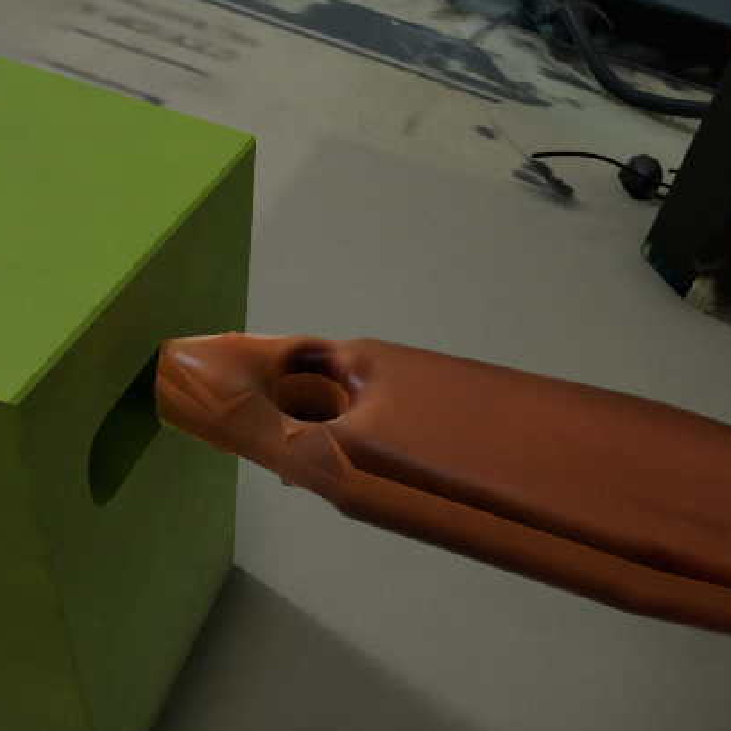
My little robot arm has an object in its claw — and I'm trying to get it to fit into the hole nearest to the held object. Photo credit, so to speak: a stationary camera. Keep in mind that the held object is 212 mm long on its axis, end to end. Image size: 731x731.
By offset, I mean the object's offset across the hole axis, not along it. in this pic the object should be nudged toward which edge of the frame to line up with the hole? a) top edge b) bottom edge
b
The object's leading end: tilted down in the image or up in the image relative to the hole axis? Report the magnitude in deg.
0°
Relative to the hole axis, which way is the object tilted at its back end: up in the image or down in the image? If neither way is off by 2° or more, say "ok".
ok
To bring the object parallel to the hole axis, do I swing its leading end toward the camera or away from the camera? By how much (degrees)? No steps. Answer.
0°
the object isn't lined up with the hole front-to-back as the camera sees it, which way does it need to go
back, away from the camera
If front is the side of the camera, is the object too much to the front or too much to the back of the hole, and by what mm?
Too much to the front, 9 mm.
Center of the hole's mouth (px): [137, 420]
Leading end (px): [155, 362]
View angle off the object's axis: 70°
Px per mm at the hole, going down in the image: 8.4
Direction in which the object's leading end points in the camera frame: [-0.96, -0.29, 0.00]
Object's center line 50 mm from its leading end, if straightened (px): [601, 499]
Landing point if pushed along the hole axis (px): [124, 353]
